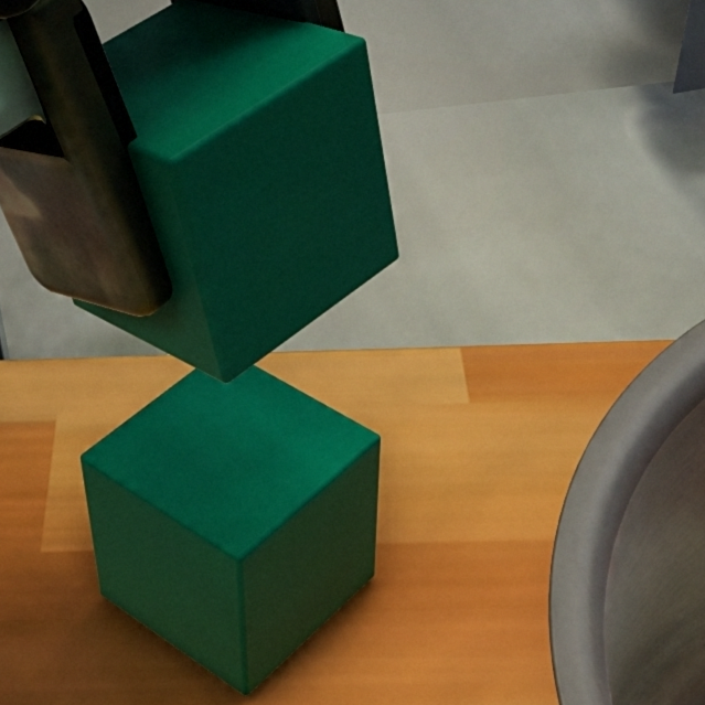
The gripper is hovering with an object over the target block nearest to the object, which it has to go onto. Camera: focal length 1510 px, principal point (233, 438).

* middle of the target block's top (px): (229, 444)
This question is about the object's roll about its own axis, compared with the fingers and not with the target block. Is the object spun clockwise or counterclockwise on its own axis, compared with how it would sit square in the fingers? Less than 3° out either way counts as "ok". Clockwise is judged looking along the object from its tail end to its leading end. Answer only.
clockwise
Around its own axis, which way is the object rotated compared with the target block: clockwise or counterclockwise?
clockwise
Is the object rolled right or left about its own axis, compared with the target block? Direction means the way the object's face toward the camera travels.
left
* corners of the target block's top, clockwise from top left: (76, 453), (223, 344), (383, 435), (237, 559)
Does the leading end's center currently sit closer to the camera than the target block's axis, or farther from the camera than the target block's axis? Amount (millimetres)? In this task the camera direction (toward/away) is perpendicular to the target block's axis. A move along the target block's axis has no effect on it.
farther, 0.4 mm
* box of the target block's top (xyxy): [76, 344, 383, 559]
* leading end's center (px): (234, 283)
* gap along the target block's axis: 27.1 mm
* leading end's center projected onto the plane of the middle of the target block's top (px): (241, 441)
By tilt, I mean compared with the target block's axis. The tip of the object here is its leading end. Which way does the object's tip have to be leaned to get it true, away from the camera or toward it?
Away
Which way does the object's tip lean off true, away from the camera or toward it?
Toward
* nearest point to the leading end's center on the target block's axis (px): (221, 285)
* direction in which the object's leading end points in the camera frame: [0.20, 0.75, 0.63]
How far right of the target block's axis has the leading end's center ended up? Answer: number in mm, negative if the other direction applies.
1.6
